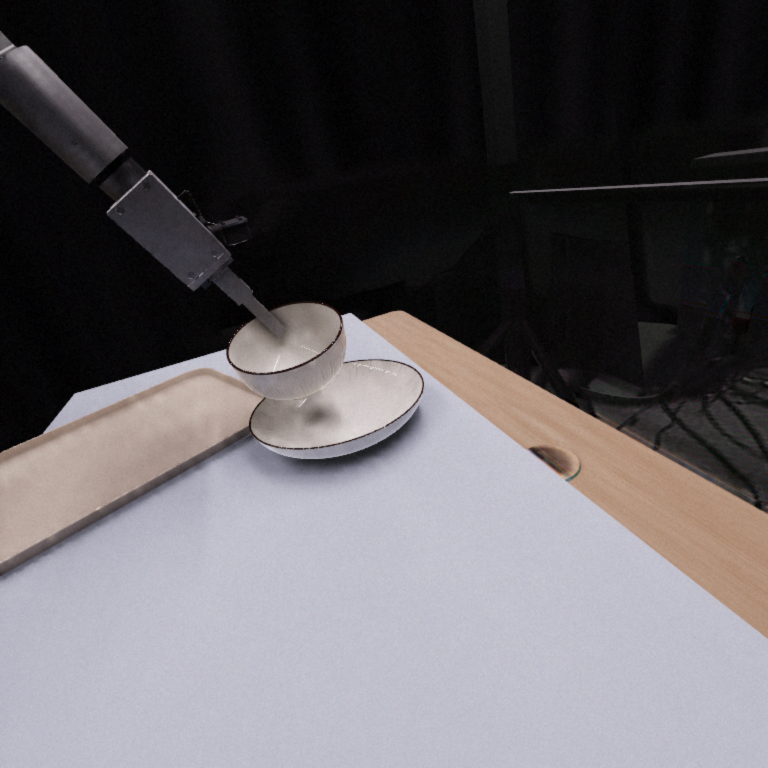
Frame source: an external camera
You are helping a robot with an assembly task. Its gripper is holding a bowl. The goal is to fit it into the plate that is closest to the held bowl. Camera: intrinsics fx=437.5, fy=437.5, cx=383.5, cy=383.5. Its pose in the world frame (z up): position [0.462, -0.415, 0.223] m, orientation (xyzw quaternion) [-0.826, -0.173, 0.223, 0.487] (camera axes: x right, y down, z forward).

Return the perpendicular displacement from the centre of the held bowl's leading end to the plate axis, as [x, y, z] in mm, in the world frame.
[44.8, -5.2, 0.0]
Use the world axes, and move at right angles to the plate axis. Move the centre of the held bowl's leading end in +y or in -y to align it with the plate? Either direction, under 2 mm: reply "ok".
-y
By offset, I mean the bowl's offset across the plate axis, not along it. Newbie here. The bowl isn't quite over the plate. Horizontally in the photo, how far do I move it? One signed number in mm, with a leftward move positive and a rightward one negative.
-27.6 mm
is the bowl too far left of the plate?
yes
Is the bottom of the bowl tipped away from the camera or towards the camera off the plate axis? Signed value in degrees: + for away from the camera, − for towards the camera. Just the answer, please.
15.9
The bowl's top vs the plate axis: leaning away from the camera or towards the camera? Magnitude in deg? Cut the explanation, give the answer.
Towards, 15.9°
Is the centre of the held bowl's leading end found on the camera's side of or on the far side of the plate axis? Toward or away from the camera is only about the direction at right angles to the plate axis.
Far side
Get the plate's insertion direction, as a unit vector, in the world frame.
[0.00, 0.00, -1.00]
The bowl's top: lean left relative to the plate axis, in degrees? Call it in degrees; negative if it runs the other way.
3.2
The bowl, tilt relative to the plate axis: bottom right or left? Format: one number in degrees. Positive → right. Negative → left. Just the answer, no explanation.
3.2
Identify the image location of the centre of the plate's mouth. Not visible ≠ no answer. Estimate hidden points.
(336, 396)
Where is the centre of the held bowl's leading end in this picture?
(304, 382)
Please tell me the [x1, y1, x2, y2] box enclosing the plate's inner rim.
[250, 359, 421, 447]
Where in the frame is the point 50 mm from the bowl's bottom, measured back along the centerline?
(289, 345)
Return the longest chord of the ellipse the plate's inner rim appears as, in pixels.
177 px
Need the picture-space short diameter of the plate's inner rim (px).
76 px
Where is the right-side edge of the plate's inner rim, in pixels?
(417, 372)
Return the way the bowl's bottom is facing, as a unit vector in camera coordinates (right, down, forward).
[0.18, 0.73, 0.66]
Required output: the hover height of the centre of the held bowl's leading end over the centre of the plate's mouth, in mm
10.1 mm
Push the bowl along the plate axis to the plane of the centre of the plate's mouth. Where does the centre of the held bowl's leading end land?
(306, 390)
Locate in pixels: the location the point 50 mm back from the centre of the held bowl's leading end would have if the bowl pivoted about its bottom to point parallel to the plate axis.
(290, 339)
